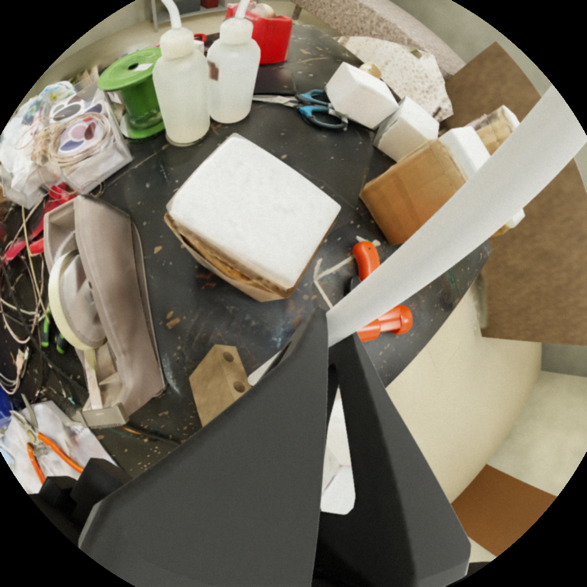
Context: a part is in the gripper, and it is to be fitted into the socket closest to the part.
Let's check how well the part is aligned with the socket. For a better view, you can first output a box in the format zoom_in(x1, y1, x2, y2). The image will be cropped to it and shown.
zoom_in(210, 330, 310, 430)
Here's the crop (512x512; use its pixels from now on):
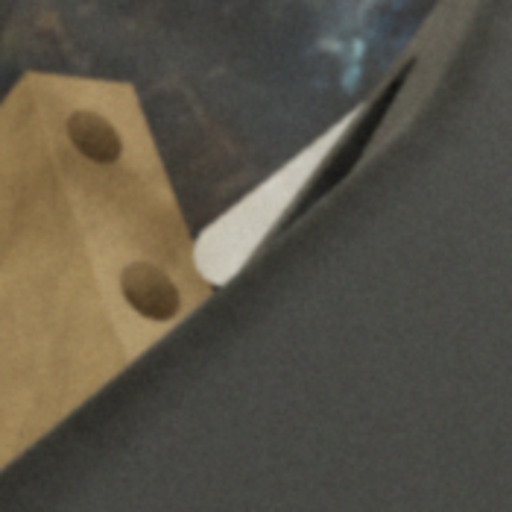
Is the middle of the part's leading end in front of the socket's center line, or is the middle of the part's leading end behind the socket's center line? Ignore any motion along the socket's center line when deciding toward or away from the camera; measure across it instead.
Behind
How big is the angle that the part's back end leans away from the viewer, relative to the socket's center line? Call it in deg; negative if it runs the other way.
-35
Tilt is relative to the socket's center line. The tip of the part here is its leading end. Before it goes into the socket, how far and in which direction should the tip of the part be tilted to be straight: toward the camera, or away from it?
35° toward the camera
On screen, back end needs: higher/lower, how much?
Higher, 2°
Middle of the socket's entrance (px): x=150, y=290
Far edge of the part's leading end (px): x=247, y=234
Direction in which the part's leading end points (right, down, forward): [-0.37, 0.47, 0.80]
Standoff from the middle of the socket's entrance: 10.4 mm
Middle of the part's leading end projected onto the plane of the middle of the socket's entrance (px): x=189, y=286
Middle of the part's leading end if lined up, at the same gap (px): x=184, y=259
